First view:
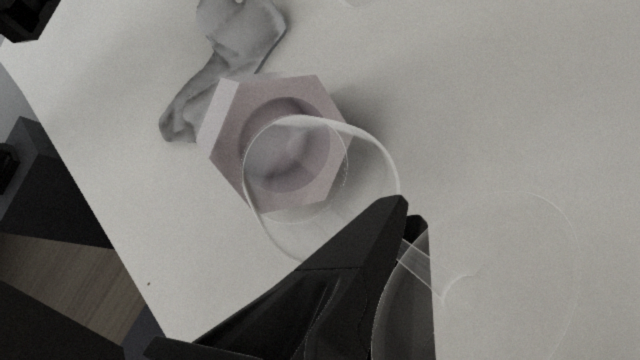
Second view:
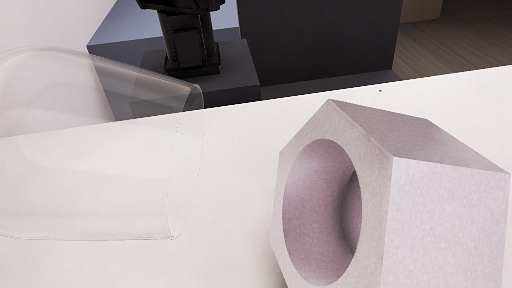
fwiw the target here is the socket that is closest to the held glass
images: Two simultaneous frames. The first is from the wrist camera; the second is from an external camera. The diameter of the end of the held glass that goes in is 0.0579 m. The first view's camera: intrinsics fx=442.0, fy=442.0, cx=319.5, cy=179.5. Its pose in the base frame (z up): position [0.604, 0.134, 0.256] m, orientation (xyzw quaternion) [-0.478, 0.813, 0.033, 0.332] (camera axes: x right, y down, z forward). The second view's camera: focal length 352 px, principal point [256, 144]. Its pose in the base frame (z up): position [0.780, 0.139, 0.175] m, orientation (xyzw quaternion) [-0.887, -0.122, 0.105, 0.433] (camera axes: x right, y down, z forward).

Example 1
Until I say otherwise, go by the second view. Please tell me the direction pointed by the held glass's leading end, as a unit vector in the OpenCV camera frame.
[0.92, 0.15, 0.36]
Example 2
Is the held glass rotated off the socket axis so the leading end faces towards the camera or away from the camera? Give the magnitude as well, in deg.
0°
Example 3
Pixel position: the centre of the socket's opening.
[314, 209]
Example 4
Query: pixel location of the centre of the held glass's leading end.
[183, 160]
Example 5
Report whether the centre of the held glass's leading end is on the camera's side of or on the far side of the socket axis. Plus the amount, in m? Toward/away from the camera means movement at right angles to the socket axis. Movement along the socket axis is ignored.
camera's side, 0.002 m
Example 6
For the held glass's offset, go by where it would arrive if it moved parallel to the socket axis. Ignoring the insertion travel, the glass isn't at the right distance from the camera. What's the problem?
It's too close to the camera.
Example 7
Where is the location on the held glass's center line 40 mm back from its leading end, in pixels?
[55, 143]
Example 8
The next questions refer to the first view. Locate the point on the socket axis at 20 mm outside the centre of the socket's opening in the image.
[297, 152]
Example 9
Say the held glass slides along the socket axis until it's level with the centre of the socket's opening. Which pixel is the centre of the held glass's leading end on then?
[263, 147]
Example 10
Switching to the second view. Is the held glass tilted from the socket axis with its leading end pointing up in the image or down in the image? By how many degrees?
down, 1°
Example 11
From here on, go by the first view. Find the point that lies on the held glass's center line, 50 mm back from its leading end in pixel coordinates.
[336, 201]
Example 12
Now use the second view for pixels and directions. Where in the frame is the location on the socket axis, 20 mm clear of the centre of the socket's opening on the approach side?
[271, 206]
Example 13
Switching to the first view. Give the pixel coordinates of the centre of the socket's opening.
[285, 146]
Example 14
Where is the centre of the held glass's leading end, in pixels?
[295, 169]
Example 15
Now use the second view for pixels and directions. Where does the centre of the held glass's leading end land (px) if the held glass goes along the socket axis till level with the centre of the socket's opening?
[320, 175]
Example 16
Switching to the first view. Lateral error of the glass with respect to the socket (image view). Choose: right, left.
Left
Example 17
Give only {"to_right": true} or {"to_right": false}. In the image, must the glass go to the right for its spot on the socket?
{"to_right": true}
